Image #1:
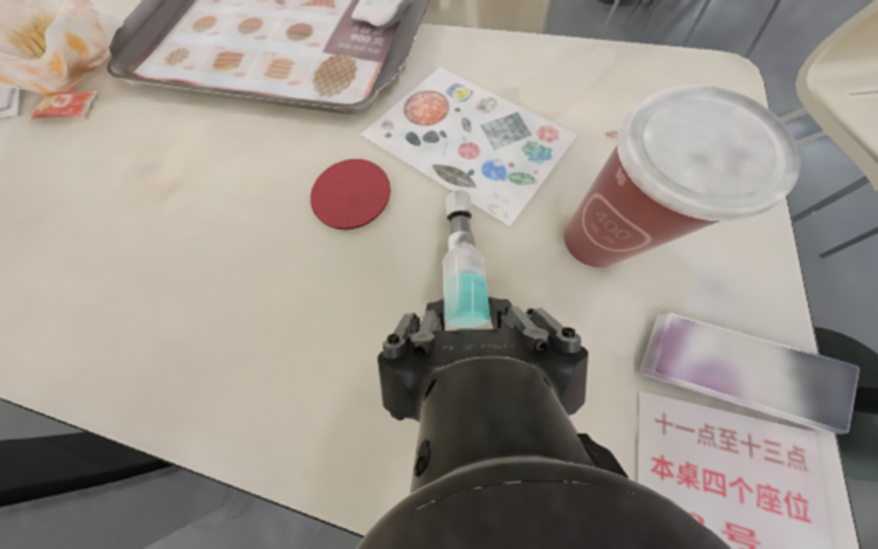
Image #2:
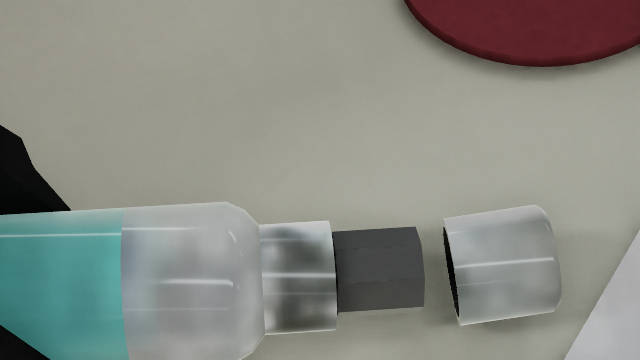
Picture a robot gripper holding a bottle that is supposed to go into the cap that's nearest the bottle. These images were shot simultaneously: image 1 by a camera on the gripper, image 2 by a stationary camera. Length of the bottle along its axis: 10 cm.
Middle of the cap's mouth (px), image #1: [459, 216]
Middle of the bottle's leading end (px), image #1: [460, 222]
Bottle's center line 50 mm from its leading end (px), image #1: [463, 267]
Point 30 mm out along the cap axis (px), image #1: [461, 244]
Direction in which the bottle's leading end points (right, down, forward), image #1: [-0.02, -0.90, 0.44]
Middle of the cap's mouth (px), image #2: [451, 271]
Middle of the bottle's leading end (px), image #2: [417, 269]
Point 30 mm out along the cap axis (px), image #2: [323, 290]
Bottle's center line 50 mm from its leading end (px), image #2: [198, 283]
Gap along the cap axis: 7.7 mm
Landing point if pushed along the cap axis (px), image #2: [450, 264]
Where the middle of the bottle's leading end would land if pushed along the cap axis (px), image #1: [459, 215]
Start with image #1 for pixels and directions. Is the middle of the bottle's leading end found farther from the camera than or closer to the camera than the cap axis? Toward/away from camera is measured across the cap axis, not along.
Closer
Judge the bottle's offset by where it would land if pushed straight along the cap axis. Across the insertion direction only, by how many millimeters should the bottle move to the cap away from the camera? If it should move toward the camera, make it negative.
+3.4 mm
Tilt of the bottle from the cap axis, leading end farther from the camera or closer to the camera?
Farther
